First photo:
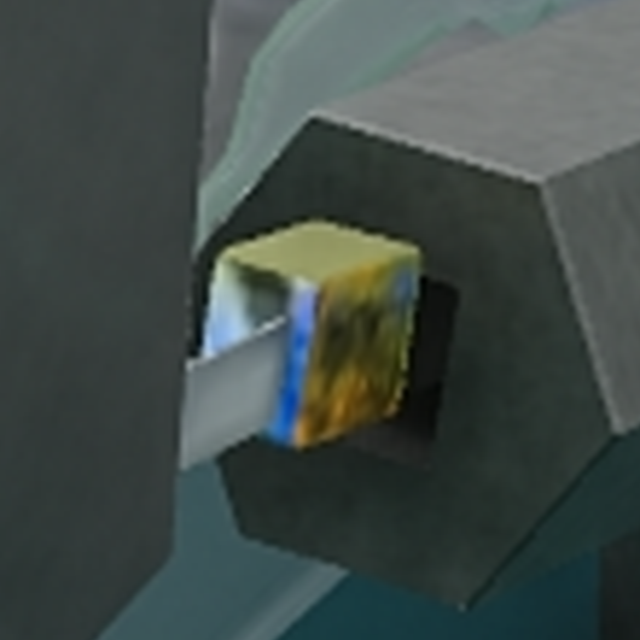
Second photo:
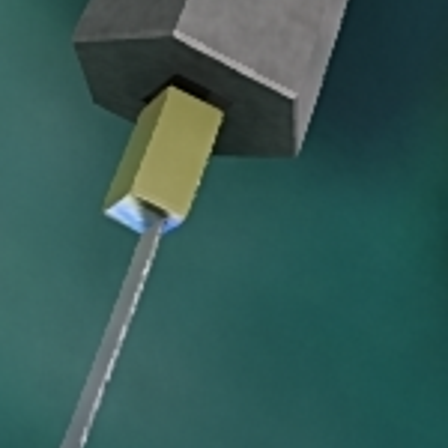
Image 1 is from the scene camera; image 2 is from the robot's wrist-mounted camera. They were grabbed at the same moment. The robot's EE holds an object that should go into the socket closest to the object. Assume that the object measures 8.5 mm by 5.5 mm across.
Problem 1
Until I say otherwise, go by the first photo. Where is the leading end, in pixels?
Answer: x=362, y=316

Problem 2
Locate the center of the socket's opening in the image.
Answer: x=387, y=361

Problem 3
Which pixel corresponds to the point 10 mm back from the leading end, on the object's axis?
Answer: x=269, y=347

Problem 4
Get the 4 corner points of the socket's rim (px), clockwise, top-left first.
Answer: x=345, y=252, x=460, y=287, x=428, y=471, x=314, y=435

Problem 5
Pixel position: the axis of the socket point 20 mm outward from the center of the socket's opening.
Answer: x=195, y=442

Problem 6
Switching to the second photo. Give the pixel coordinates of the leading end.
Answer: x=182, y=110

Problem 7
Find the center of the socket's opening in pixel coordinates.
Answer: x=186, y=102

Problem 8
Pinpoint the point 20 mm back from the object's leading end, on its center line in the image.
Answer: x=107, y=304

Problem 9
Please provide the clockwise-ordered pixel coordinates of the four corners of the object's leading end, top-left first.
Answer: x=140, y=111, x=173, y=82, x=226, y=108, x=191, y=136

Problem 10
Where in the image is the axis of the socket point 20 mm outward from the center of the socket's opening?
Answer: x=110, y=290

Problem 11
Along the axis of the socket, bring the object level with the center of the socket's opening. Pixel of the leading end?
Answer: x=189, y=91

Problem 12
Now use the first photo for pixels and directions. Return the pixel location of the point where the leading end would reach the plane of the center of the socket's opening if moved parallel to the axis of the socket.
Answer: x=381, y=308

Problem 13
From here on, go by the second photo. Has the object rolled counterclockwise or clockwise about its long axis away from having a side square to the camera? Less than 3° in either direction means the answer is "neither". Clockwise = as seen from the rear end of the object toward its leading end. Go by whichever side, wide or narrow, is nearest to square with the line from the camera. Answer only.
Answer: Clockwise

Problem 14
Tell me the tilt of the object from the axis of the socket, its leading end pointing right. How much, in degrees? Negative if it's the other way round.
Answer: -1

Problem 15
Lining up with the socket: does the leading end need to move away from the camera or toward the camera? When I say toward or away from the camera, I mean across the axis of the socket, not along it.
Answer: Away

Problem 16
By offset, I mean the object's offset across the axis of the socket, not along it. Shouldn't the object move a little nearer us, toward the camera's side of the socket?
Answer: No

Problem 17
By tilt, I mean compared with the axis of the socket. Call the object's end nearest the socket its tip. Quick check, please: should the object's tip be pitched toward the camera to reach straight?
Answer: Yes

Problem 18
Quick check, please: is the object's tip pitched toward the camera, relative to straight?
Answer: No
